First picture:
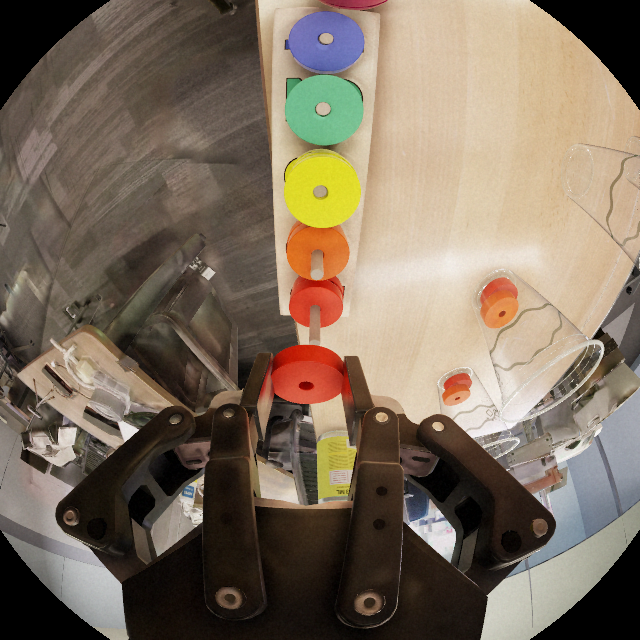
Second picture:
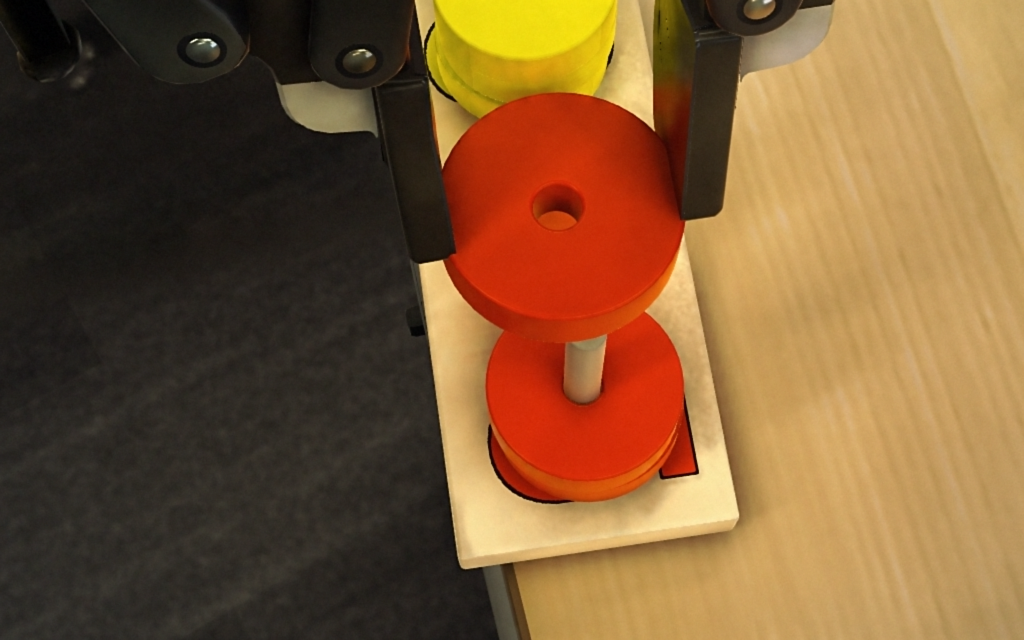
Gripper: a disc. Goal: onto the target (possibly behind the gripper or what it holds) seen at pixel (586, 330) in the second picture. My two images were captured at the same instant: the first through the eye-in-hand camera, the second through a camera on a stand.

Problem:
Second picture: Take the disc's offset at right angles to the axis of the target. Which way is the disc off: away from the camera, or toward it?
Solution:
away

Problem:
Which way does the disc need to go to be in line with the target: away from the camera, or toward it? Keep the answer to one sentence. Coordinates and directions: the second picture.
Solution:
It needs to go toward the camera.

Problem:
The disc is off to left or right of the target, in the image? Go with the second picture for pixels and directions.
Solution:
Left

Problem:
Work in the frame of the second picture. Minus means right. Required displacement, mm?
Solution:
-5 mm
